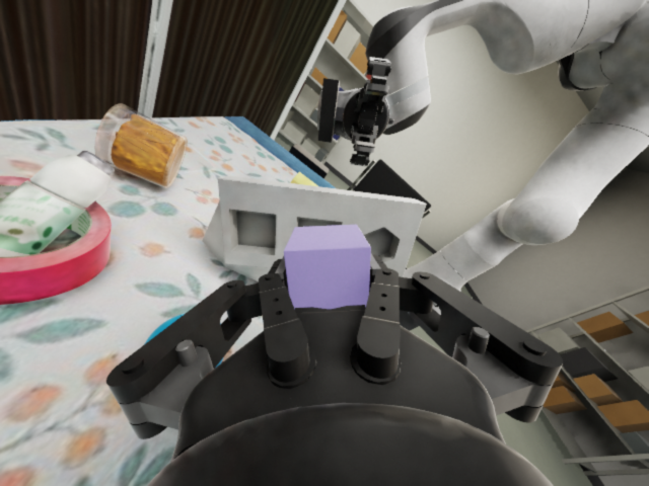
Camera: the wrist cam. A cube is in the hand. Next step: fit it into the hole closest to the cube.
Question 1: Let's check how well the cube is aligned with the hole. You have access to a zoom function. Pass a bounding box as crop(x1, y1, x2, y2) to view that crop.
crop(270, 190, 430, 350)
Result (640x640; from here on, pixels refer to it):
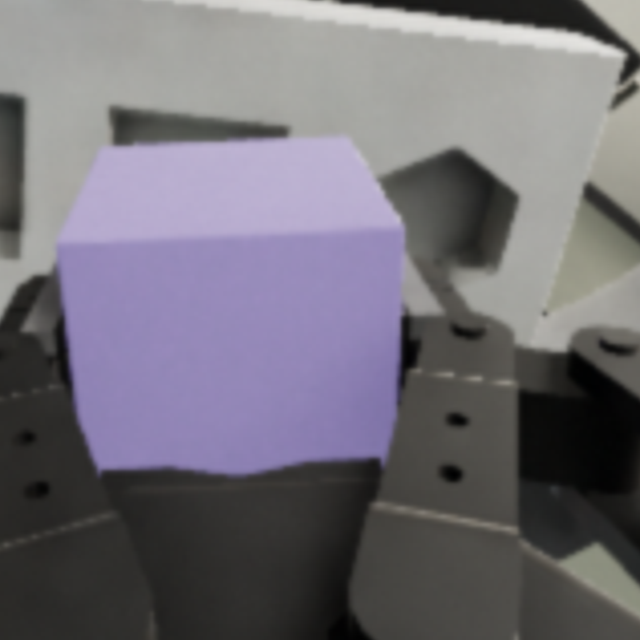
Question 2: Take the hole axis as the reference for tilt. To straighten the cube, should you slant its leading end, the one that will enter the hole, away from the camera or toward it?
toward
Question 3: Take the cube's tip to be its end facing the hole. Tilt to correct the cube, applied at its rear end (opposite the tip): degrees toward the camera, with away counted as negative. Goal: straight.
-2°
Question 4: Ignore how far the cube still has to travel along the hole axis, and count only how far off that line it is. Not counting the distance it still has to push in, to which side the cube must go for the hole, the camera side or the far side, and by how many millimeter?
To the far side, 12.5 mm.
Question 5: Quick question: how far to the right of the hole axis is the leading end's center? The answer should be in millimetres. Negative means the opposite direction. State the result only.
9.5
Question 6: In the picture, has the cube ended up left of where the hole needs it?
No
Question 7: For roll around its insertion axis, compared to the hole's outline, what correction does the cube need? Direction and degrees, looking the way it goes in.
Clockwise 9°
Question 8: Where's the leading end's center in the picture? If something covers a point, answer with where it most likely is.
(228,254)
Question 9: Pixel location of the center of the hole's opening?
(190,200)
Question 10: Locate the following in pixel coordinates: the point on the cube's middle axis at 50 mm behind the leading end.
(236,385)
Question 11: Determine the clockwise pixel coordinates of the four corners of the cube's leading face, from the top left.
(100,146), (348,135), (345,351), (121,361)
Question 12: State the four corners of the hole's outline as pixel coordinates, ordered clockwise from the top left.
(108,105), (290,126), (264,285), (97,268)
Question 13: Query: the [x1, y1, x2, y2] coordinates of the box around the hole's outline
[97, 105, 290, 285]
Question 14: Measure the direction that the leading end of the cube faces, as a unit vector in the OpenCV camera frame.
[-0.01, -0.35, 0.94]
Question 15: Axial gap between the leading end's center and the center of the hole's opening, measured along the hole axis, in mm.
Unclear at this size: roughly 44 to 68 mm. A closer look would settle it.
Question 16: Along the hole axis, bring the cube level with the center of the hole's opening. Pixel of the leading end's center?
(223,159)
